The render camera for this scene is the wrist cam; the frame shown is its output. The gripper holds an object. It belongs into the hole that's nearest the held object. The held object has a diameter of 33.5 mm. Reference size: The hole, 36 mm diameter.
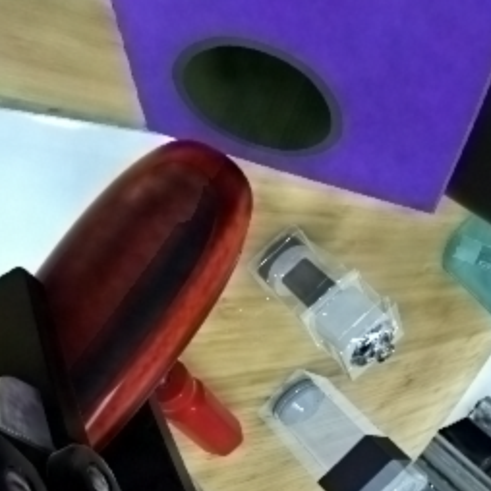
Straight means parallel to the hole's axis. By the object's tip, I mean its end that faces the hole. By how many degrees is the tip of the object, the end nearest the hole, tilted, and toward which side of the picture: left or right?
9° to the right
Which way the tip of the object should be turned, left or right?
It should be turned to the left.
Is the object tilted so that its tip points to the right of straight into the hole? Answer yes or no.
yes
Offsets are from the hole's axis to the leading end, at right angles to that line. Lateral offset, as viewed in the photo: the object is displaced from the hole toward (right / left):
Left
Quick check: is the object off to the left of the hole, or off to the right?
It's off to the left.
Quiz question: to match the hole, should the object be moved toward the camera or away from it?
Toward it
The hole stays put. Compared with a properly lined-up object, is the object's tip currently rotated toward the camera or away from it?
The tip is rotated 3° toward the camera.
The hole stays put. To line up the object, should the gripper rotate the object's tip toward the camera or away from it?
Rotate the tip 3° away from the camera.
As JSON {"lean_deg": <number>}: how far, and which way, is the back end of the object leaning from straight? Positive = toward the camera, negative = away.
{"lean_deg": -3}
